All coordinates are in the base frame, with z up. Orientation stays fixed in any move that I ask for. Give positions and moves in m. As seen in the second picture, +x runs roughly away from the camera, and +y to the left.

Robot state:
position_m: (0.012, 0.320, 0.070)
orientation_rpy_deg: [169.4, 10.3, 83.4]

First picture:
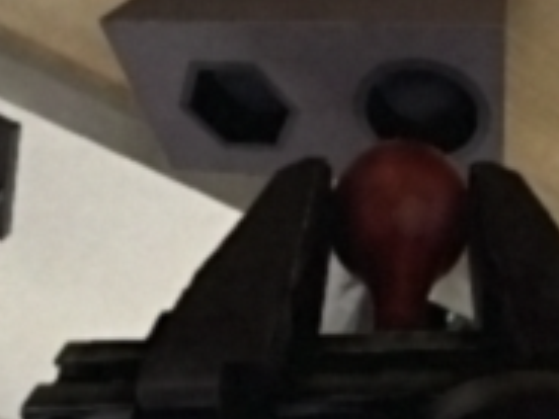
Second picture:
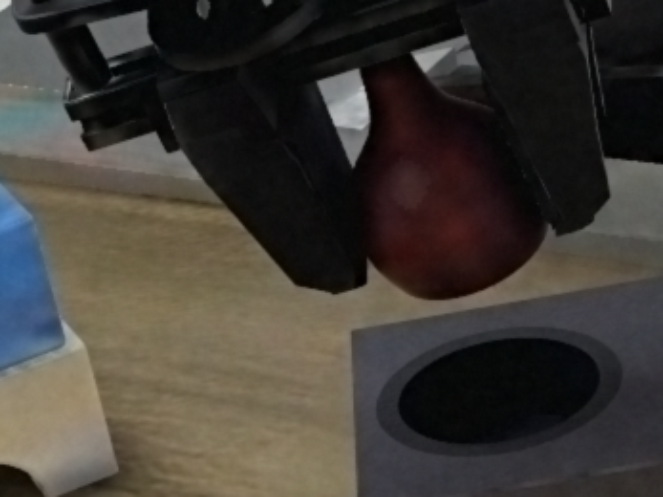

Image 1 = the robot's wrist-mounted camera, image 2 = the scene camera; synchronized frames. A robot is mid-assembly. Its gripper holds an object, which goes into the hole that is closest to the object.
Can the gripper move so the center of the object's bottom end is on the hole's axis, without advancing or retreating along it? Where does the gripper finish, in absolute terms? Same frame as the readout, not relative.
(0.015, 0.320, 0.070)
